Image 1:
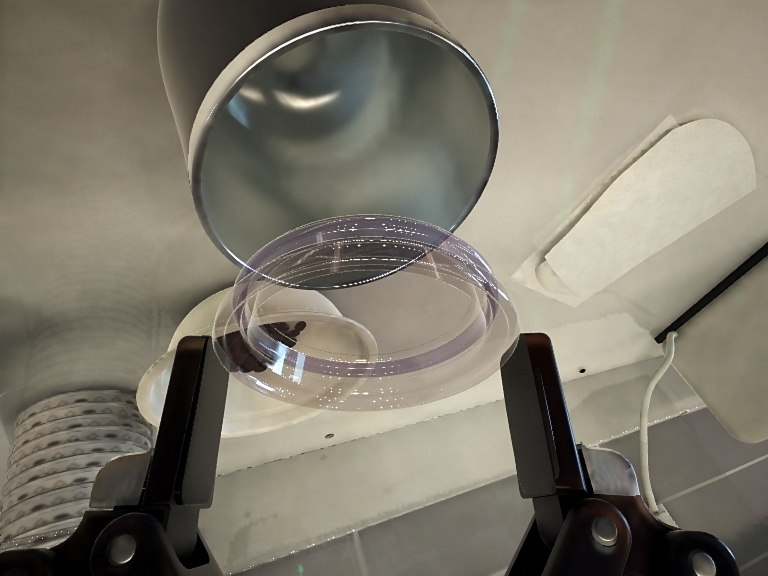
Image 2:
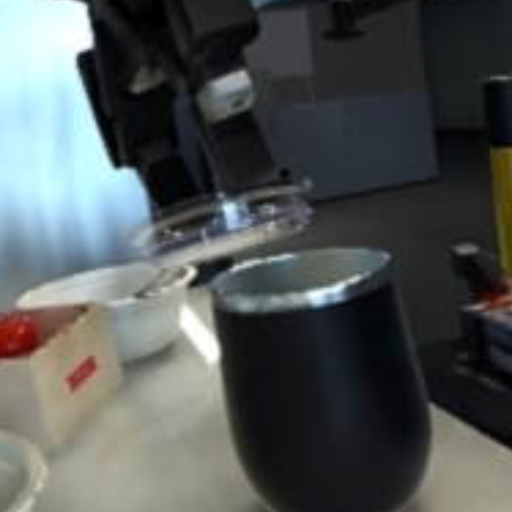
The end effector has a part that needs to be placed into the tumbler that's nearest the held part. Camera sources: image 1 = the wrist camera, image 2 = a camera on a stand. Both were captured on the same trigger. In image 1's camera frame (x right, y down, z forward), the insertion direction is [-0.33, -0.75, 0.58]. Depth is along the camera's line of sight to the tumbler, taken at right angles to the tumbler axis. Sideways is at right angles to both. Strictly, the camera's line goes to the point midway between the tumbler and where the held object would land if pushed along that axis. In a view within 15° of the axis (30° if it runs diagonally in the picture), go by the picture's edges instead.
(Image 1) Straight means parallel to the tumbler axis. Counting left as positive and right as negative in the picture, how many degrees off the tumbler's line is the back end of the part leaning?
16°
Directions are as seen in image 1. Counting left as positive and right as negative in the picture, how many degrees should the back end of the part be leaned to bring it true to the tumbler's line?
-16°
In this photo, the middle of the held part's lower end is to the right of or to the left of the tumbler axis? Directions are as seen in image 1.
Left
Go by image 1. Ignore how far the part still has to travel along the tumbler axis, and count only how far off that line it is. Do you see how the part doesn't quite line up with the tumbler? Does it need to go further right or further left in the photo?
It needs to go further right.
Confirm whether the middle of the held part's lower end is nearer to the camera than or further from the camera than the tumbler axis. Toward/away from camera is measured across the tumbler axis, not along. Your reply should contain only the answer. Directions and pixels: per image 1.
Further
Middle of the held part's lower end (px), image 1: (367, 302)
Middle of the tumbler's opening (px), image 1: (359, 190)
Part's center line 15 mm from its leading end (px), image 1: (368, 348)
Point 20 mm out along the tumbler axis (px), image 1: (385, 244)
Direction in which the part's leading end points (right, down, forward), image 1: [-0.05, -0.80, 0.60]
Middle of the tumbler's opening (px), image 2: (300, 269)
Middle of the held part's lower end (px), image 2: (230, 248)
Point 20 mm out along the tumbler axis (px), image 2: (292, 222)
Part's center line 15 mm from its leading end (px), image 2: (220, 212)
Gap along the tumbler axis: 14.9 mm
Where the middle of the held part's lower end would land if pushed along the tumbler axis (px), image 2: (237, 285)
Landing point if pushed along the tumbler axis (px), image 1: (352, 265)
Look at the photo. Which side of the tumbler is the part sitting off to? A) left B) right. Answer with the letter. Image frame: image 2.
A
